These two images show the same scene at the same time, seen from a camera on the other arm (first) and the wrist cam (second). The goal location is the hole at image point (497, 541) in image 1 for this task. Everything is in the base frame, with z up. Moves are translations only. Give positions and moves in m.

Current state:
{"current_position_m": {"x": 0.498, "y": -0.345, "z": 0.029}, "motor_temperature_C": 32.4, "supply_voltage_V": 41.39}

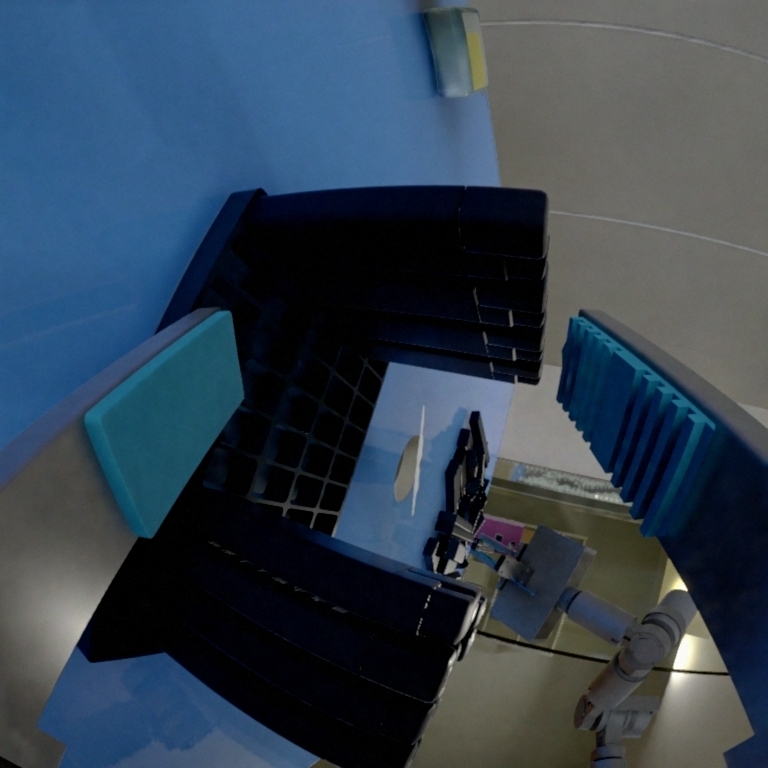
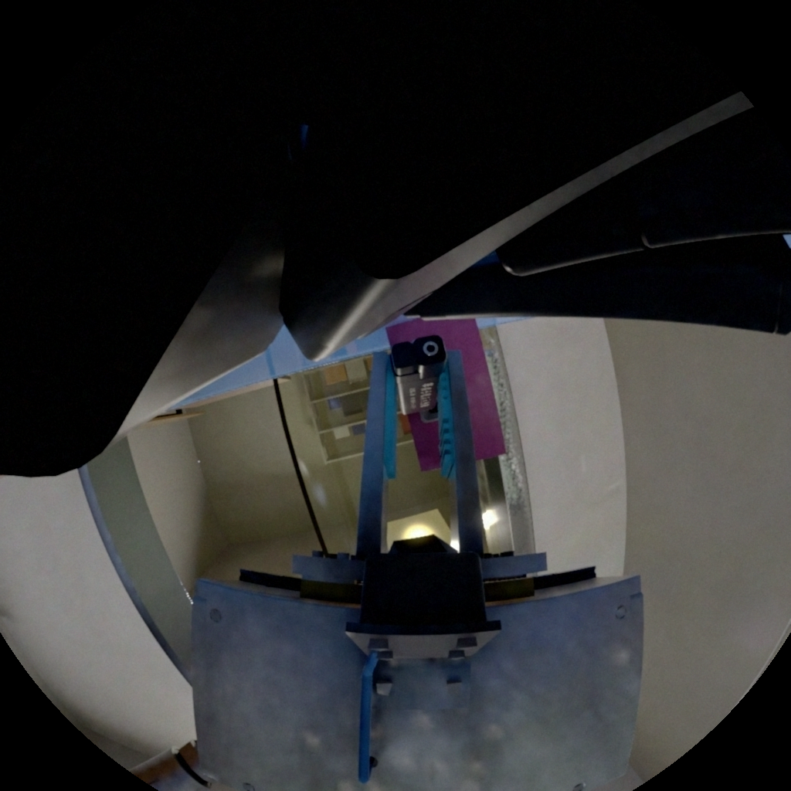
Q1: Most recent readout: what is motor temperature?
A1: 32.4 C

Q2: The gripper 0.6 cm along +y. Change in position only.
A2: {"x": 0.000, "y": 0.006, "z": 0.000}
